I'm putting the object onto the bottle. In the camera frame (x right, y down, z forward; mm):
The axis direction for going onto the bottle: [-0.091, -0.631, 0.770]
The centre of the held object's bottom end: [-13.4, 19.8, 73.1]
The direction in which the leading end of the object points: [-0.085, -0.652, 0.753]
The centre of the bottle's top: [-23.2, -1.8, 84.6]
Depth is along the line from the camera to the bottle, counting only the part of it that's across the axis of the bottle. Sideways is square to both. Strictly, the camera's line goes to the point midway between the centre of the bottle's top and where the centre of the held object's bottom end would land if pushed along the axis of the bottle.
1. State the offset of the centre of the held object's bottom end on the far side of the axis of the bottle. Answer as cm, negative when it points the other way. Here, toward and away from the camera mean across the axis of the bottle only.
0.74

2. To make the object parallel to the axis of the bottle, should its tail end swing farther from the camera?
no

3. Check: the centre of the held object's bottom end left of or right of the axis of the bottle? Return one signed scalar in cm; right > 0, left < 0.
0.96
